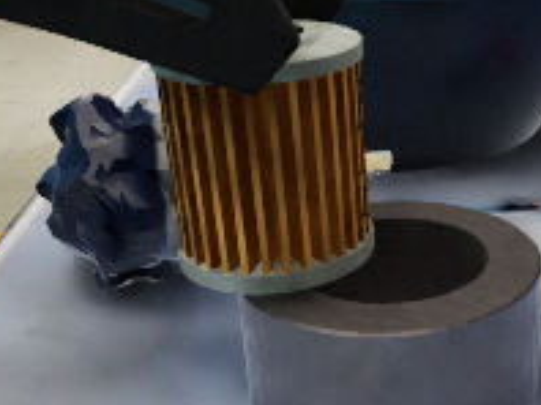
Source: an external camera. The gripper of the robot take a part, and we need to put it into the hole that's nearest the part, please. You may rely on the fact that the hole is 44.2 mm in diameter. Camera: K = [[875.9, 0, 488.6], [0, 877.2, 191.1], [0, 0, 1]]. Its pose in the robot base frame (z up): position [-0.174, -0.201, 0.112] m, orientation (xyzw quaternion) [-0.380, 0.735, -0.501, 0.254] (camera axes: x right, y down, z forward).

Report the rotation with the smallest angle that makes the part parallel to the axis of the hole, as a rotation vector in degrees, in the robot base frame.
[1, 0, 0]

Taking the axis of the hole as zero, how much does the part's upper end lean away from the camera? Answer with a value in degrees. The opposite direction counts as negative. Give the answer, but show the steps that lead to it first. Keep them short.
Lower end at (279, 248)
30 mm back along its center line: (266, 122)
If it were straight, that would be at (268, 122)
The difference has a component of 0.3 px toward the camera
At about 1.37 px/mm, that's 0.3 / 1.37 = 0.2 mm
Its upper end leans asin(0.2 / 30) = 0° that way
Final answer: 0

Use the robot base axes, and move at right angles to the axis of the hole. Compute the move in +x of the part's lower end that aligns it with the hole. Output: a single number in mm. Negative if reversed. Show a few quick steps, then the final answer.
Move right ≈ 25.2 mm, along [-0.42, -0.91, 0.00]
Move away from the camera ≈ -4.0 mm, along [0.91, -0.42, 0.00]
x: 25.2 × -0.42 + -4.0 × 0.91 = -14.2 mm
Final answer: -14.2
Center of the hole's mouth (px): (392, 256)
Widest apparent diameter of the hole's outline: 195 px
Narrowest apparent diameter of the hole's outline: 85 px
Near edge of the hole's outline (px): (401, 302)
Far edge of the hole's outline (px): (384, 218)
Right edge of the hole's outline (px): (487, 249)
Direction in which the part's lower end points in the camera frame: [0.00, 0.93, 0.38]
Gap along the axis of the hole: 2.1 mm
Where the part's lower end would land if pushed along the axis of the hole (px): (280, 257)
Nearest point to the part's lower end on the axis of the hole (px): (391, 248)
